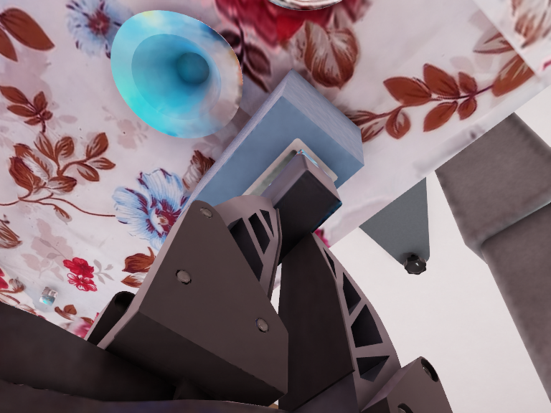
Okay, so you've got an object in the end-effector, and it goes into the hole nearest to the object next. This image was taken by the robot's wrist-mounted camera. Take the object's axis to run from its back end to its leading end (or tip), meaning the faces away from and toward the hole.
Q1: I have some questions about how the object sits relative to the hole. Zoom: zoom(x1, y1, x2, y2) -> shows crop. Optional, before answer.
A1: zoom(190, 80, 410, 300)
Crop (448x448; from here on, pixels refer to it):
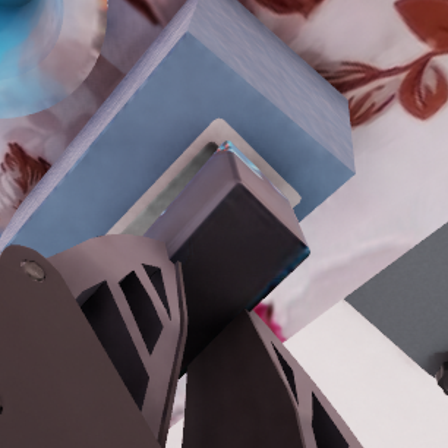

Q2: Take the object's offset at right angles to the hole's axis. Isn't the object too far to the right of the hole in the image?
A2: Yes

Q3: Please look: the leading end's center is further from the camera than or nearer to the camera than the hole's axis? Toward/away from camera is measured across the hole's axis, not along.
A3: Nearer

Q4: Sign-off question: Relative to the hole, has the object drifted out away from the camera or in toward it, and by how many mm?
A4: In toward the camera, 5.5 mm

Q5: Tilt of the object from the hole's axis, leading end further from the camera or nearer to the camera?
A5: Further

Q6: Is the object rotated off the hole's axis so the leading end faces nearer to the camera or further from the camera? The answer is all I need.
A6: Further
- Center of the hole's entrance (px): (180, 237)
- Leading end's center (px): (191, 243)
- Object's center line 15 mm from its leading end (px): (194, 275)
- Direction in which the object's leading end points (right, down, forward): [-0.02, -0.42, 0.91]
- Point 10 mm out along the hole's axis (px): (173, 263)
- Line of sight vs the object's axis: 24°
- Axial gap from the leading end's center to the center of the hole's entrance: 9.3 mm
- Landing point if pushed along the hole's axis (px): (196, 219)
